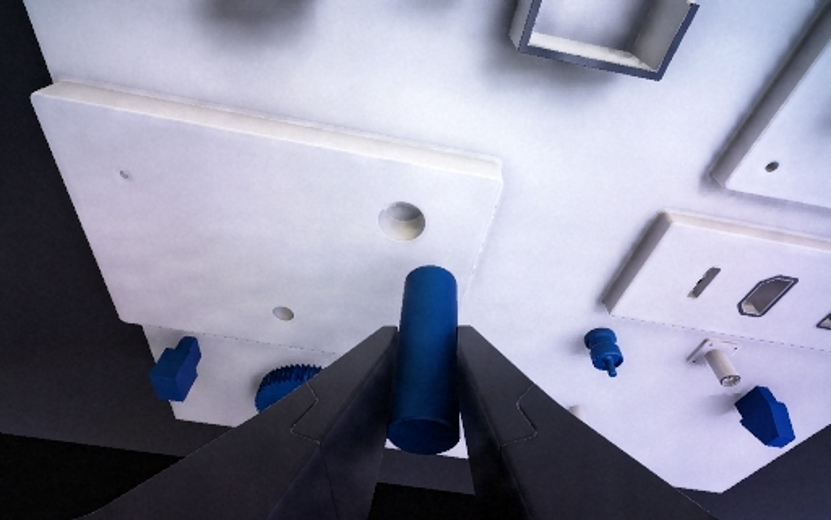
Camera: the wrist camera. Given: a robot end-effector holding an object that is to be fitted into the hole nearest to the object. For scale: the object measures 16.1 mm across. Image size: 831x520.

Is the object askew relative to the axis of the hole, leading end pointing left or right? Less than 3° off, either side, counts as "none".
none

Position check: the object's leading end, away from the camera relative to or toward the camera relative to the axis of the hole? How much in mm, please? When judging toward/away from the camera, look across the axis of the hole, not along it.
Away, 2 mm

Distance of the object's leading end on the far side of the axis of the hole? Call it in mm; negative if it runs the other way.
2

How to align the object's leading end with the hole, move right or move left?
Left

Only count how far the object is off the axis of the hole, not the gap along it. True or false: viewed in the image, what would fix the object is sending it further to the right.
False
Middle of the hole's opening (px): (401, 222)
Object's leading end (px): (430, 284)
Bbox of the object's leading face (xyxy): [404, 264, 457, 302]
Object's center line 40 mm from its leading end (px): (424, 400)
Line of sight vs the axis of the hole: 34°
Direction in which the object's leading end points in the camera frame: [0.06, -0.63, 0.77]
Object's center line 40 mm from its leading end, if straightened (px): (426, 400)
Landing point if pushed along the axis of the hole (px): (432, 230)
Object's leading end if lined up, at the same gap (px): (394, 276)
